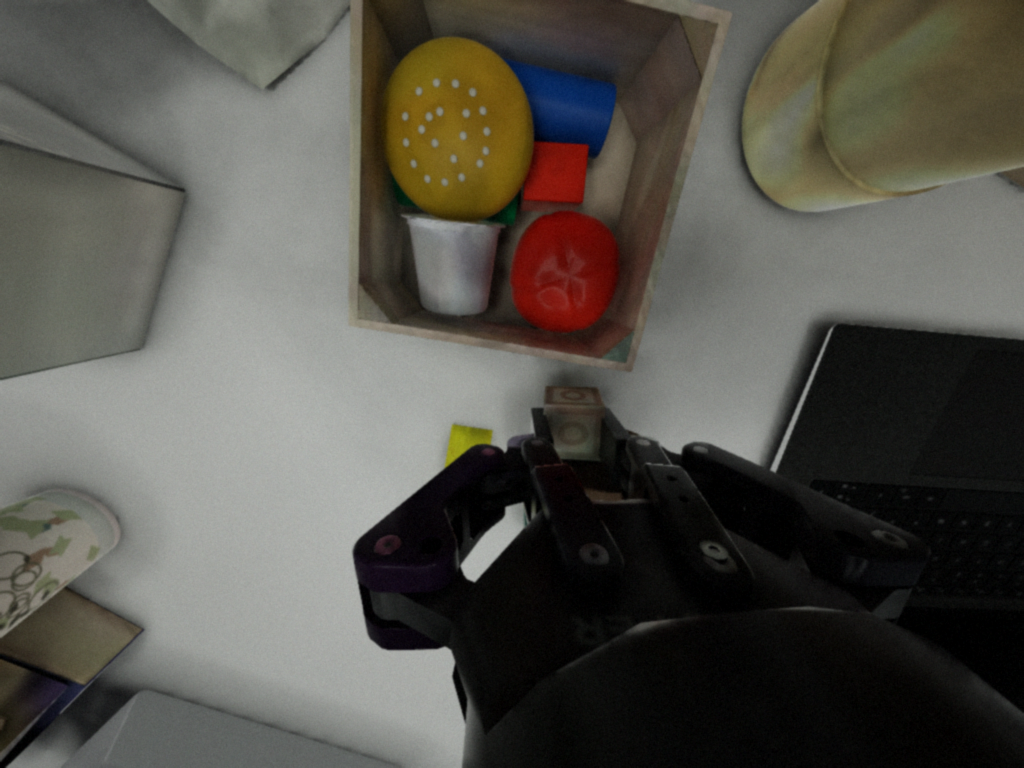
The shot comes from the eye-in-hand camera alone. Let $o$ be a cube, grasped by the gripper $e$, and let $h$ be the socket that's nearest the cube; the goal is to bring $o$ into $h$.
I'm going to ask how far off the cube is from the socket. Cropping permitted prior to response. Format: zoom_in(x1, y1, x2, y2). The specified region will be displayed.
zoom_in(440, 310, 660, 530)
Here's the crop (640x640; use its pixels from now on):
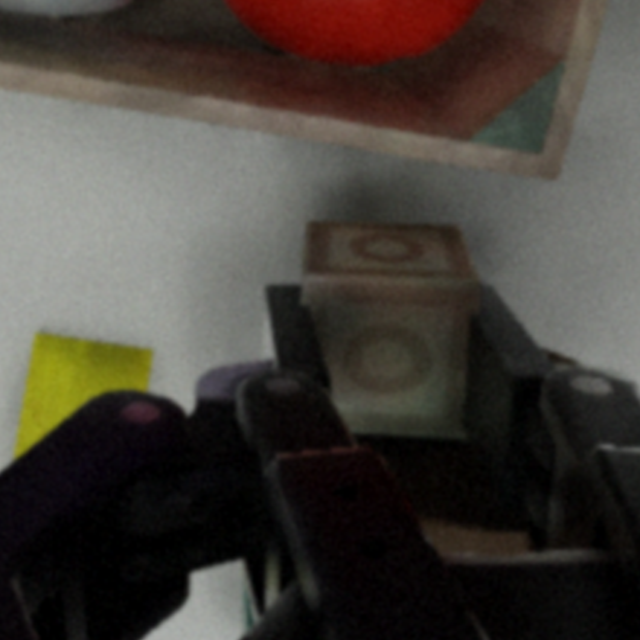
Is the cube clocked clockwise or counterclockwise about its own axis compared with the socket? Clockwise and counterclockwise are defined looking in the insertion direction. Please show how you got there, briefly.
Across its leading end, its midline runs from x=300, y=390 to x=458, y=398
Matched to the socket, that would run from x=300, y=395 to x=456, y=394
So it's rolled about 7° clockwise
Final answer: Clockwise
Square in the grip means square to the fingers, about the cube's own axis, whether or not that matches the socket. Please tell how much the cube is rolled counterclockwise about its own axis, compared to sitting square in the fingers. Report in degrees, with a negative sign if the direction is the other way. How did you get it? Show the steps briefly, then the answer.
Across its leading end, its midline runs from x=300, y=390 to x=458, y=398
Square in the fingers, that would run from x=300, y=395 to x=456, y=393
So it's rolled about 7° clockwise
Final answer: -7
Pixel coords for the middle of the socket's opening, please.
x=457, y=408
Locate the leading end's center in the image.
x=378, y=394
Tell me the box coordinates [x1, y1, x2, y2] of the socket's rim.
[363, 369, 568, 454]
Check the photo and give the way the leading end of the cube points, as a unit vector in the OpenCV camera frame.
[0.01, 0.95, 0.32]
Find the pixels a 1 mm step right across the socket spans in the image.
5.6
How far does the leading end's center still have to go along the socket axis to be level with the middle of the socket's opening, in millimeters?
2.4 mm
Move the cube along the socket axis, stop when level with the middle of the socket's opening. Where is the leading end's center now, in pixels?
x=377, y=406
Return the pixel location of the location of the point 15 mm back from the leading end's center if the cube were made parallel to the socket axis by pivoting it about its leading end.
x=383, y=321
